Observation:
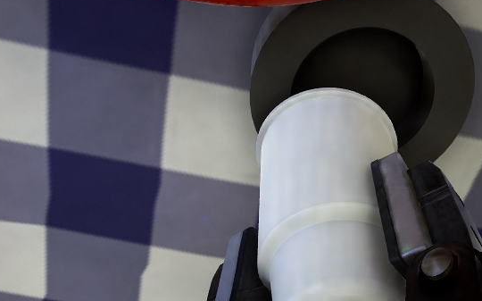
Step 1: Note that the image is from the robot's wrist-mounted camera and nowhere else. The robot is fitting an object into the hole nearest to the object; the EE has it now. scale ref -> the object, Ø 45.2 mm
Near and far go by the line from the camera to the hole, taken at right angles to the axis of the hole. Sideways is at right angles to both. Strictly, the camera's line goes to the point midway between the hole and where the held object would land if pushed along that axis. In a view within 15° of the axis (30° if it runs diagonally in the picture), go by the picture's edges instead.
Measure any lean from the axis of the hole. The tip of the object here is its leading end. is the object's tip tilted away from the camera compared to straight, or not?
no

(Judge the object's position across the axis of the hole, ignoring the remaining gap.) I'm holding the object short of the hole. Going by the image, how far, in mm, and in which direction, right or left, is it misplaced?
16 mm, left

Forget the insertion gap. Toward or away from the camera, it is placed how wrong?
Too far away from the camera

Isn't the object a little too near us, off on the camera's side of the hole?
No

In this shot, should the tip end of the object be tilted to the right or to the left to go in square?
It should be tilted to the left.
